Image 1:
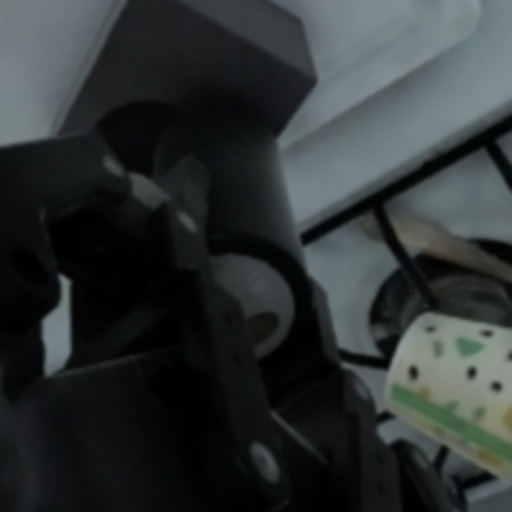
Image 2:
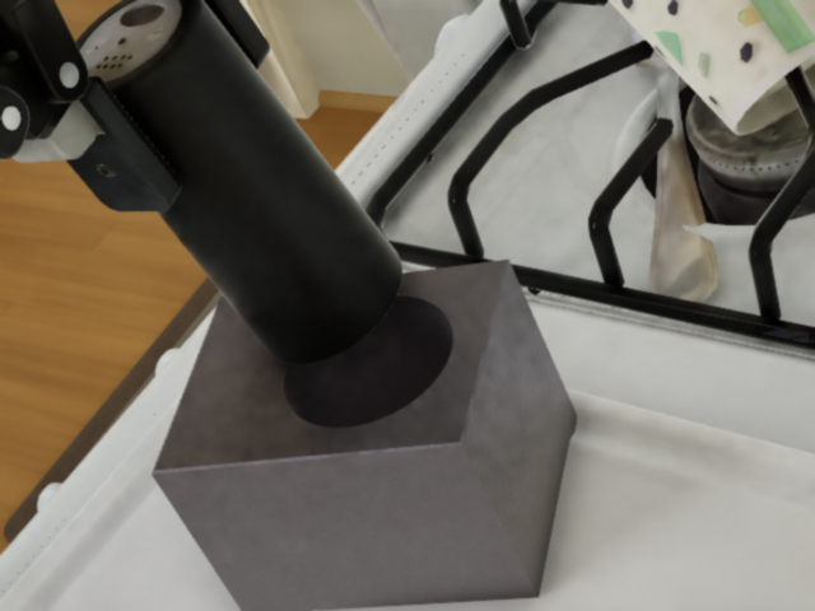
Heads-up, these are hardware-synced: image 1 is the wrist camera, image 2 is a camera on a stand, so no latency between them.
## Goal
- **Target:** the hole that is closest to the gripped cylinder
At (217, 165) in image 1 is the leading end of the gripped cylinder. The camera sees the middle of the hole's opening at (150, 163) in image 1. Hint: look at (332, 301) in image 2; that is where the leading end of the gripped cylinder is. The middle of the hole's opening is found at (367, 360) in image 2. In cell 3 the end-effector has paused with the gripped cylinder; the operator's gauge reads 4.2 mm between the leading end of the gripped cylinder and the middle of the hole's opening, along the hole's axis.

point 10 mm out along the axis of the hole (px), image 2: (352, 331)
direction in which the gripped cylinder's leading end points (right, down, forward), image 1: [0.03, -0.48, 0.88]
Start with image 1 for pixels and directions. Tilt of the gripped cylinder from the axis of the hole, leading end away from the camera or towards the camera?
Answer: away
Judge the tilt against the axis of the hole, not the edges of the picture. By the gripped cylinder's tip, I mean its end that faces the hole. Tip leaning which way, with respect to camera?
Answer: Away from the camera.
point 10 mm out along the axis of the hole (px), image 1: (148, 179)
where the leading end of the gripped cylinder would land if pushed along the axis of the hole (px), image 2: (338, 313)
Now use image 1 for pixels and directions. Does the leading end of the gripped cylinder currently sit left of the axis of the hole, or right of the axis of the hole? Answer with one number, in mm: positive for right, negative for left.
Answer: +22.0
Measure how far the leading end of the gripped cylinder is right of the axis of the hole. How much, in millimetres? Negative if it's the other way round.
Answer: +22.0
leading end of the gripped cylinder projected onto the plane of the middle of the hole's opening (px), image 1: (217, 159)
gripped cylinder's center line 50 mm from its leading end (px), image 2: (226, 167)
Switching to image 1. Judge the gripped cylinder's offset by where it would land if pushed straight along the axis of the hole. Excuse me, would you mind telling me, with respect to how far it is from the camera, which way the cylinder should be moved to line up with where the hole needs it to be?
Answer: Farther from the camera
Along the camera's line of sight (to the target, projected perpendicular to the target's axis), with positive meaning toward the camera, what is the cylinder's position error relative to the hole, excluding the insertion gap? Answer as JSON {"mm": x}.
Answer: {"mm": 3.0}
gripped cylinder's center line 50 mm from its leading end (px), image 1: (220, 231)
